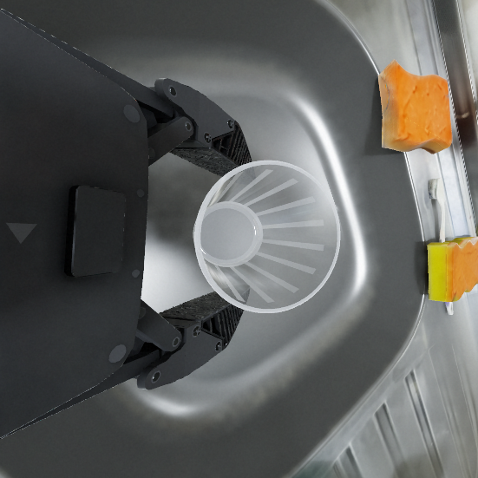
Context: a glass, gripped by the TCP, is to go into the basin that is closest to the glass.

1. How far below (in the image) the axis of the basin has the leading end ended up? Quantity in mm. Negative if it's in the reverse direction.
0.6

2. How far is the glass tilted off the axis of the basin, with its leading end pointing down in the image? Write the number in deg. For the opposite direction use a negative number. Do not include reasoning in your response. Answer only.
0

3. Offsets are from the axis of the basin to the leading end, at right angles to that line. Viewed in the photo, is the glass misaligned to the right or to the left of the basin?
Left

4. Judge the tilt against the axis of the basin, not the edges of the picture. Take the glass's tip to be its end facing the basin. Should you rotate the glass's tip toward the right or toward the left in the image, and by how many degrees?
Toward the right, 2°
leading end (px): (228, 234)
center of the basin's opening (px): (248, 233)
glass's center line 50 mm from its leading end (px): (242, 234)
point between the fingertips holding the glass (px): (254, 235)
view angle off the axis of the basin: 15°

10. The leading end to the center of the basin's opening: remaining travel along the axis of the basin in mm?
Can't tell exactly at this size: roughly 0 to 16 mm. A closer look would settle it.
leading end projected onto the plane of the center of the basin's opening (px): (225, 234)
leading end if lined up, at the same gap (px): (251, 233)
